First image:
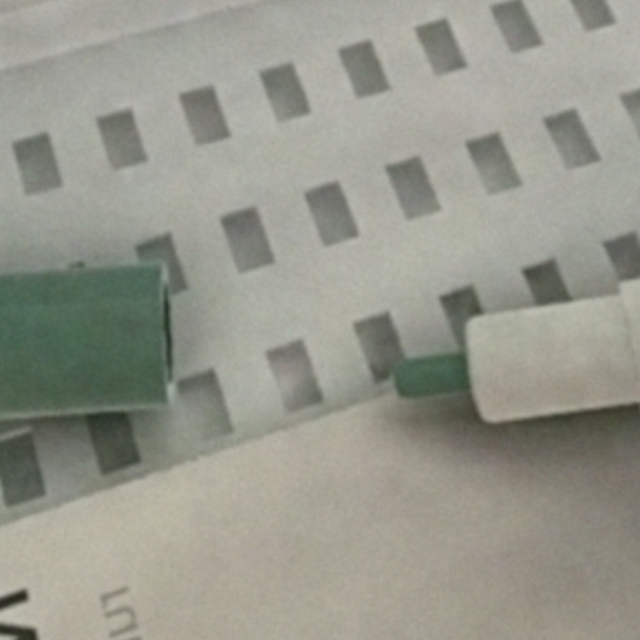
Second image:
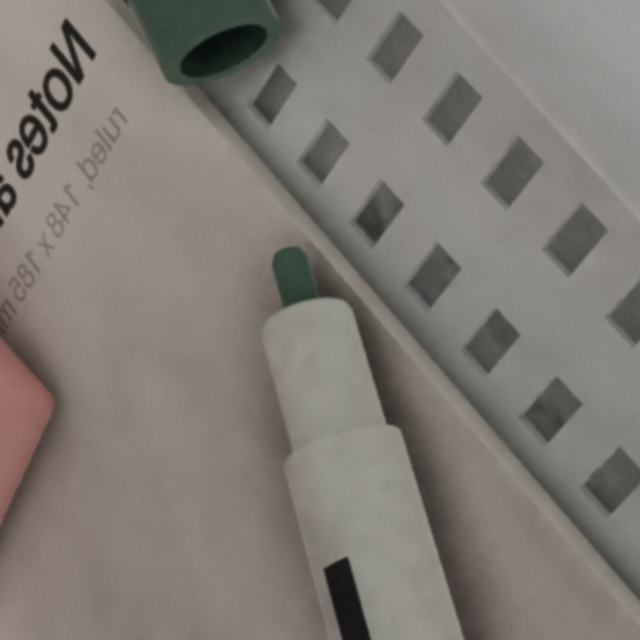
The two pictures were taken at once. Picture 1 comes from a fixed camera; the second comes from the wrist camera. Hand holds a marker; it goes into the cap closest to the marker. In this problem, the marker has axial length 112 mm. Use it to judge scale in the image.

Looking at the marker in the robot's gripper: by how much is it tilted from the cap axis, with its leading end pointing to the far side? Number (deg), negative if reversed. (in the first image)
14
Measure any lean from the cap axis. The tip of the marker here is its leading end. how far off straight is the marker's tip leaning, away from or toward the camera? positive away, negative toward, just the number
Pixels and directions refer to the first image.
+14°
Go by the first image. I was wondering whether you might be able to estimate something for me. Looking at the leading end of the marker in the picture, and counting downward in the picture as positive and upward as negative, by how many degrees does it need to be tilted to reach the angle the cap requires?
-4°
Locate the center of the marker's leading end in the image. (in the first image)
(392, 382)
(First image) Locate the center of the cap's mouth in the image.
(167, 332)
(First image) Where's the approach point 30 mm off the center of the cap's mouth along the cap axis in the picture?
(472, 311)
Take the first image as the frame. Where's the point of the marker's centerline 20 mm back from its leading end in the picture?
(598, 351)
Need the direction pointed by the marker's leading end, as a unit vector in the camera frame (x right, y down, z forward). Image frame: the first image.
[-0.96, 0.19, 0.18]
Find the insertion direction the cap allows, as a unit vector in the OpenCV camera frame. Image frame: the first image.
[-1.00, 0.06, -0.03]
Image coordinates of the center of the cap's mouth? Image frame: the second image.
(223, 51)
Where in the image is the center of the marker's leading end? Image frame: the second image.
(286, 249)
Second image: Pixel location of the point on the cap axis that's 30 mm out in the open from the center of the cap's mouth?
(345, 295)
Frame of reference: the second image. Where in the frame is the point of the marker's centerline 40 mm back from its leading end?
(389, 612)
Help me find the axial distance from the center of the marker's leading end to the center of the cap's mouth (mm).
21.5 mm
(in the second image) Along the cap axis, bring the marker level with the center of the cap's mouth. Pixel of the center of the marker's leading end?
(203, 80)
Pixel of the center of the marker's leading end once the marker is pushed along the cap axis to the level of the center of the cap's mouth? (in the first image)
(170, 397)
